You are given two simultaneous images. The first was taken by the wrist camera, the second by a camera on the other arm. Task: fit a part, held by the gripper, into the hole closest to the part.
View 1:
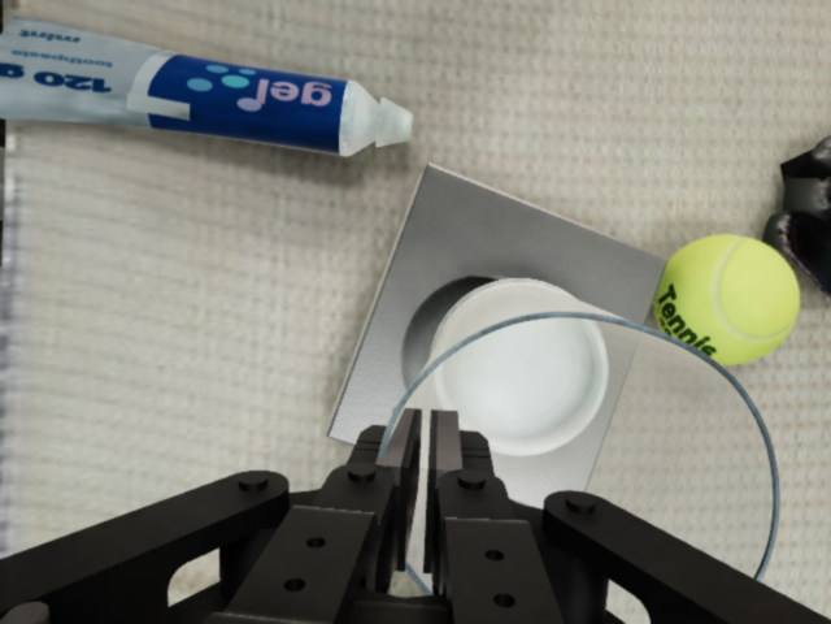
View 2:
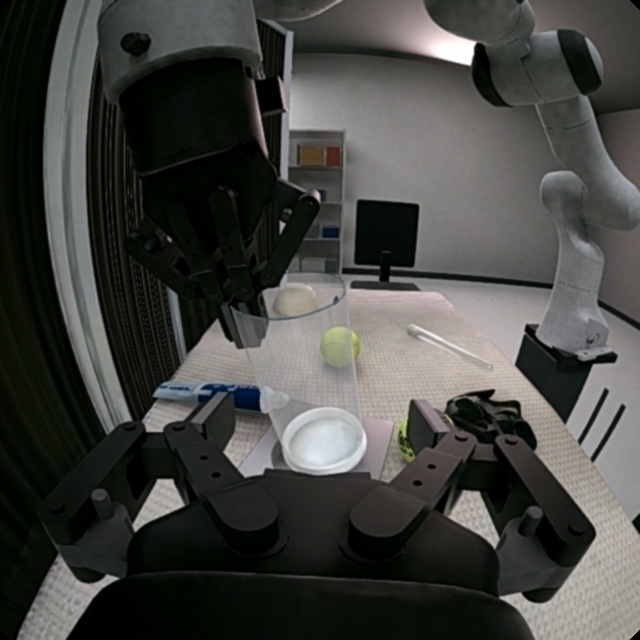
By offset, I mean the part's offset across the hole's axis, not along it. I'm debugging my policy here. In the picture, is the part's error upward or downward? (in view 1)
Downward
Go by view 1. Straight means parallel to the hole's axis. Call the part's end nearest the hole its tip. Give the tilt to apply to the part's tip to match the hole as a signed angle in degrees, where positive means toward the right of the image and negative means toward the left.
-10°
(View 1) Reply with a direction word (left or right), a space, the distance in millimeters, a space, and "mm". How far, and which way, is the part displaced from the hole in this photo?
right 10.5 mm
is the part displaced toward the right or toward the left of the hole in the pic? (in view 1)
toward the right
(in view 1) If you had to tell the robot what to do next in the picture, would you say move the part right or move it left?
I'd say move it left.
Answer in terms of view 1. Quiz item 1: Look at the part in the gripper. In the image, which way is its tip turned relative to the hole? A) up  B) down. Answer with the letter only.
A
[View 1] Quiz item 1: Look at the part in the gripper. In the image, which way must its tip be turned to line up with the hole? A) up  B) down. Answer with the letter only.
B
